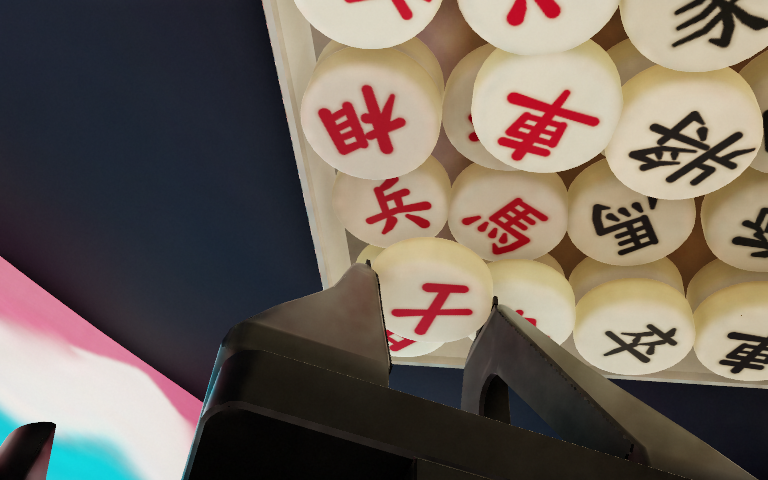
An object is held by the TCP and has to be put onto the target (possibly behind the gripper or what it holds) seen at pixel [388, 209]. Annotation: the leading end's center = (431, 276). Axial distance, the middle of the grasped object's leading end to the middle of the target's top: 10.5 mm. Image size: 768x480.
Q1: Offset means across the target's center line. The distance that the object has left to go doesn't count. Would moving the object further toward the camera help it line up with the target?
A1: Yes

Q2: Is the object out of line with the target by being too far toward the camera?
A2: No

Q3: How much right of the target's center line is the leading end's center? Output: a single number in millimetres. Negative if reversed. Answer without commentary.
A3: 11.8

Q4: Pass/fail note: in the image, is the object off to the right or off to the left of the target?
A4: Off to the right

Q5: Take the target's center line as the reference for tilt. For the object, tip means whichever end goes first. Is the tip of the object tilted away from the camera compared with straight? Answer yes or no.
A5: no

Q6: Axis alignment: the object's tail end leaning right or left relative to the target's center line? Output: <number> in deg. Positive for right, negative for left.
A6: 1

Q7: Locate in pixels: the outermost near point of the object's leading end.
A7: (440, 234)

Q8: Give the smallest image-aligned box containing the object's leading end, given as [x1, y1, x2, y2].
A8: [371, 233, 492, 314]

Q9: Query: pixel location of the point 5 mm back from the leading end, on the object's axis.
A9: (429, 293)

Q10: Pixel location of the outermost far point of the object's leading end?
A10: (423, 313)

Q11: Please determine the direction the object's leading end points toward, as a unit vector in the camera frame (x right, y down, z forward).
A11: [0.13, -0.71, 0.69]

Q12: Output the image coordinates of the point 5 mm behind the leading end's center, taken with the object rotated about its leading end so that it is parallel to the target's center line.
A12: (429, 292)

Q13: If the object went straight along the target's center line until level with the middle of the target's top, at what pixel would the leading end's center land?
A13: (436, 242)
